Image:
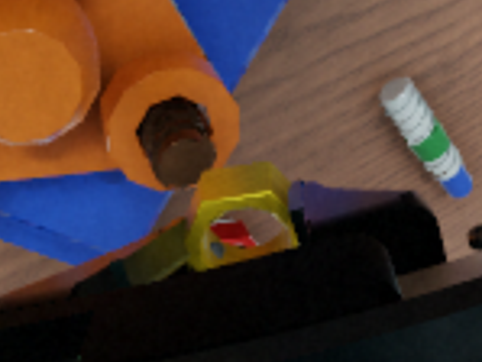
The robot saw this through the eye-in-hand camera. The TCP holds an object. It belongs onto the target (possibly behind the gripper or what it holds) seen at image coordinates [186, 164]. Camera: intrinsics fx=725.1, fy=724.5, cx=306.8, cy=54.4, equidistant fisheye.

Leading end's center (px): (246, 212)
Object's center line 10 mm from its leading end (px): (246, 233)
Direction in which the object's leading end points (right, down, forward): [-0.09, -0.34, 0.94]
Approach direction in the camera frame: [-0.36, -0.34, 0.87]
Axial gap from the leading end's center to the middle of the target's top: 26.5 mm
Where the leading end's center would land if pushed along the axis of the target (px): (220, 166)

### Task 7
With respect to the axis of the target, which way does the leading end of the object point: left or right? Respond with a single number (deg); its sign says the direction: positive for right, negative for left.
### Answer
+15

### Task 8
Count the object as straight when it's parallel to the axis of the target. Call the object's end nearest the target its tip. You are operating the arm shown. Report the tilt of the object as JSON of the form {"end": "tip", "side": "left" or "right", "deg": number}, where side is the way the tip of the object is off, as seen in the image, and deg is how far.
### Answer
{"end": "tip", "side": "right", "deg": 15}

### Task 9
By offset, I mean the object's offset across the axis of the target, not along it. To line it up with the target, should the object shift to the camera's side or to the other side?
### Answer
the camera's side

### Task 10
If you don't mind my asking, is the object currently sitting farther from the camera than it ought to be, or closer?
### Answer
farther

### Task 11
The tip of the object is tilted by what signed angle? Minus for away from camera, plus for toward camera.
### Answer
-7°

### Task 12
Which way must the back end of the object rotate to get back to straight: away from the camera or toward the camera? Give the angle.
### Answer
Away from the camera, 7°

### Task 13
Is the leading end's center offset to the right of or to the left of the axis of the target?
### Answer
Right
